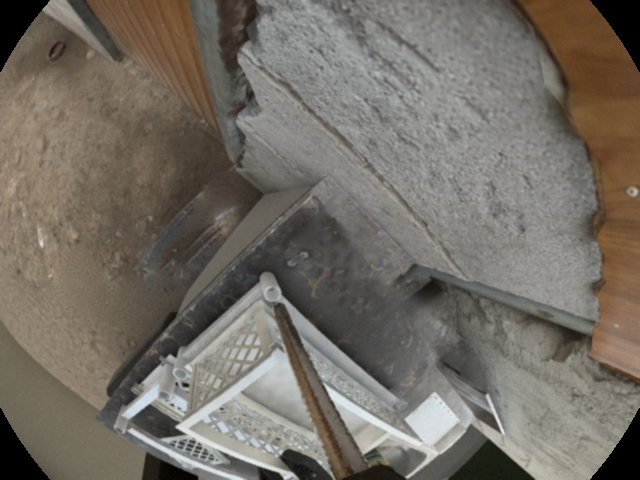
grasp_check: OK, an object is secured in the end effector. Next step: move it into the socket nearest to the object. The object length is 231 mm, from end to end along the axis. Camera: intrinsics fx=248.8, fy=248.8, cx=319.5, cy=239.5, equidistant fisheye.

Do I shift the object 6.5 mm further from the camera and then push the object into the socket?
Not yet. That move goes the wrong way. Tilt the object's tail end 3 degrees further from the camera, pivoting on its leading end. Move the object 6.5 mm nearer to the camera. Then guide it straight in.
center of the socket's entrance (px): (272, 293)
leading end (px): (278, 309)
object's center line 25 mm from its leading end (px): (282, 319)
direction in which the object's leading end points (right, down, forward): [-0.30, -0.13, 0.95]
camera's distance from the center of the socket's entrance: 28.6 cm
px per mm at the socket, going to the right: 0.9
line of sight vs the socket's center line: 24 degrees
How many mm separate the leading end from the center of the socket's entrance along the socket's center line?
Unclear from this far: roughly 17 to 47 mm. A closer look would settle it.
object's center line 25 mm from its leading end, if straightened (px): (283, 320)
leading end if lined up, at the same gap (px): (276, 304)
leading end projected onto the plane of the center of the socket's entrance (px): (274, 298)
